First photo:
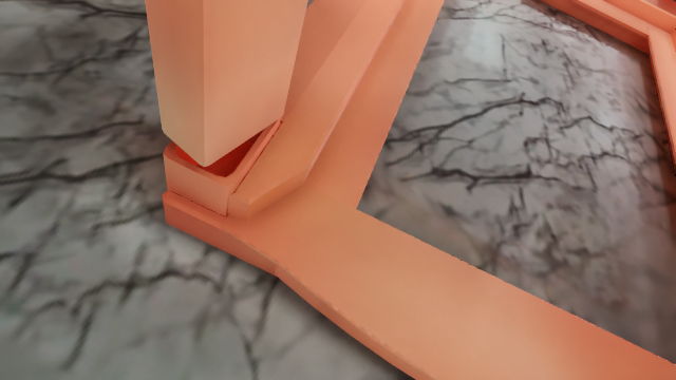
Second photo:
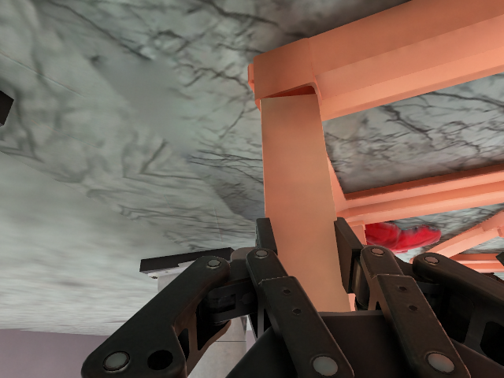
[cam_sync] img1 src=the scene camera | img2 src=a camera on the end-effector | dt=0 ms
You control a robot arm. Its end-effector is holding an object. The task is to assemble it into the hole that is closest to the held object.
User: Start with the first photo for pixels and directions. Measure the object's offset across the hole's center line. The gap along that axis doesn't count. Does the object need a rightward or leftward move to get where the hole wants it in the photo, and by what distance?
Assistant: Rightward, 1 mm
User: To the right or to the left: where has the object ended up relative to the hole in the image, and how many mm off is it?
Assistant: To the left, 1 mm
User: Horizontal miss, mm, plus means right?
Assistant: -1 mm
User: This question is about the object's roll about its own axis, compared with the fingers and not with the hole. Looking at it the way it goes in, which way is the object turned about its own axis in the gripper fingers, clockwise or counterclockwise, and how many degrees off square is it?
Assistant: 7° counterclockwise
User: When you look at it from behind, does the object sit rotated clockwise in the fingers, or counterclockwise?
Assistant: counterclockwise
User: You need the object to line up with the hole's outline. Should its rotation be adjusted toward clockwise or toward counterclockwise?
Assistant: It should be adjusted toward counterclockwise.
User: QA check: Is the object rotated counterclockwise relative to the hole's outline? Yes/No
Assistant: No
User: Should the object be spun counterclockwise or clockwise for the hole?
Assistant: Counterclockwise
